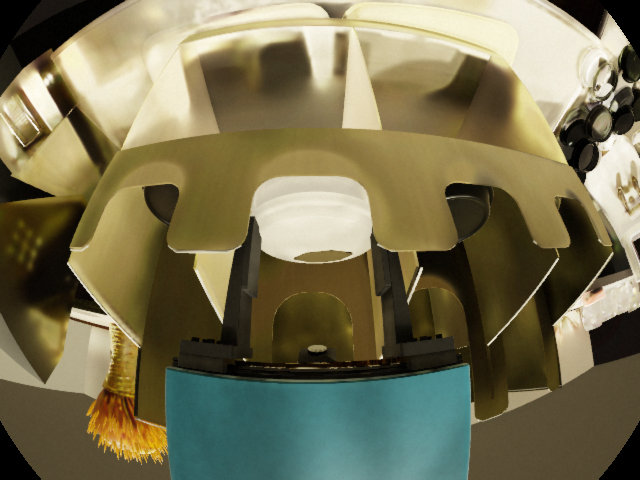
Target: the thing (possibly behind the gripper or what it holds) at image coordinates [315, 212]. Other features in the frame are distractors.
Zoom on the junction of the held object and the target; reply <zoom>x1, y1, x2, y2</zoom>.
<zoom>210, 130, 420, 340</zoom>
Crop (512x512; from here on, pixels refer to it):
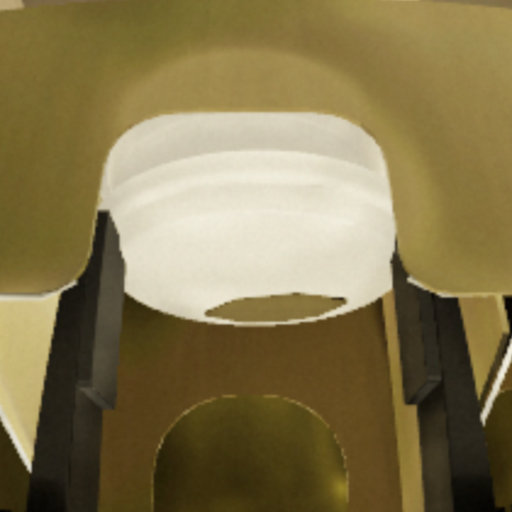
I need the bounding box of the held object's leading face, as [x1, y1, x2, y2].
[93, 149, 421, 298]
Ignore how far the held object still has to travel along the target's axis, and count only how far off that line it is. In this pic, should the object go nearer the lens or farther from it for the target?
Nearer
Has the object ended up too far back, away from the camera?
Yes
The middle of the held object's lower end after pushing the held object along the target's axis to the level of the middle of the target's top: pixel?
[257, 207]
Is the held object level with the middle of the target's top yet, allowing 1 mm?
no
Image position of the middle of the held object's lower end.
[257, 241]
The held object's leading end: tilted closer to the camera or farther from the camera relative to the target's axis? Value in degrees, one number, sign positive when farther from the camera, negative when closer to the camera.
-6.5
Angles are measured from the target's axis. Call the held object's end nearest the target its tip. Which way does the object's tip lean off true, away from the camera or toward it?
Toward
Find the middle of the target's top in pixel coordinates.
[256, 200]
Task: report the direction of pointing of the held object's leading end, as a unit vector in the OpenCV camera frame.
[-0.02, -0.92, 0.39]
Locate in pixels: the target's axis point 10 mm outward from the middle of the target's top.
[256, 229]
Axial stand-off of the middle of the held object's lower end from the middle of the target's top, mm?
12 mm
